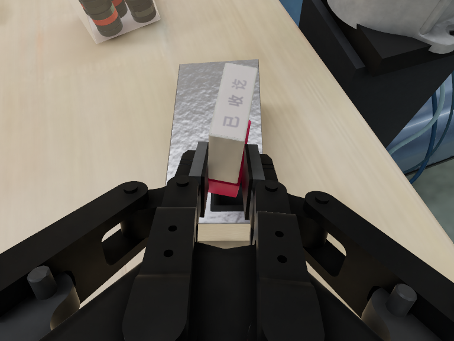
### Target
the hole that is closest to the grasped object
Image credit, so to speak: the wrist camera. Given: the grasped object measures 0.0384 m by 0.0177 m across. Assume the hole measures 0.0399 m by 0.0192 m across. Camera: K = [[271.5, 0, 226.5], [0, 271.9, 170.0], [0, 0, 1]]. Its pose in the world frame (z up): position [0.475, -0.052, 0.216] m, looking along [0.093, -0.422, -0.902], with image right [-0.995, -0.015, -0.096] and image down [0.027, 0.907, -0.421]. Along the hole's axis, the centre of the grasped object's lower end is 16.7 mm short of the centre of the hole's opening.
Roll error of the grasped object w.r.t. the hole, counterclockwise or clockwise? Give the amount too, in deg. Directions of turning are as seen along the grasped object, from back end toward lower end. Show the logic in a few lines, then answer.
Across its lower end, its midline runs from (212, 161) to (241, 167)
Matched to the hole, that would run from (212, 163) to (242, 164)
So it's rolled about 10° clockwise
Answer: 10° clockwise
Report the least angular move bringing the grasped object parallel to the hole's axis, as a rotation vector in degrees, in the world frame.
[4, 8, 0]
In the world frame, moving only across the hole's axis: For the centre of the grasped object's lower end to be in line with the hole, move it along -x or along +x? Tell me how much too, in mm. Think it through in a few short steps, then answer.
Move right ≈ -0.3 mm, along [-0.98, -0.20, 0.00]
Move to the far side ≈ 0.0 mm, along [0.20, -0.98, 0.00]
x: -0.3 × -0.98 + 0.0 × 0.2 = 0.3 mm
Answer: 0.3 mm +x
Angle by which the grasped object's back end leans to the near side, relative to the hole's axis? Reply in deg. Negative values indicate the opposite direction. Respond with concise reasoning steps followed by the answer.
If it were straight, the grasped object would be seen about 27° from end-on
It's seen about 22° from end-on
Its back end leans 27 - 22 = 5° to the near side, so its lower end points to the far side
Answer: 5
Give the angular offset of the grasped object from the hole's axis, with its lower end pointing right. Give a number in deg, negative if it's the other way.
-7
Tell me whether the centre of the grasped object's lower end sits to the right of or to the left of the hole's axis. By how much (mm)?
0.3 mm right
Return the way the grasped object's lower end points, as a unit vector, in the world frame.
[0.14, -0.08, -0.99]
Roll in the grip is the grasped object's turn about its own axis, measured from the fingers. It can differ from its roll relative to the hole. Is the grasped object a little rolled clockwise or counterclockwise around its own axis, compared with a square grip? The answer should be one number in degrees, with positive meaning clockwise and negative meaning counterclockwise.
8
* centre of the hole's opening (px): (229, 175)
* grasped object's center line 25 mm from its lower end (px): (229, 146)
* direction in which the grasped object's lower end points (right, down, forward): [-0.04, 0.35, 0.94]
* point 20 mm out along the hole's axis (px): (226, 162)
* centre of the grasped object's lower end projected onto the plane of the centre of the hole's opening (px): (229, 175)
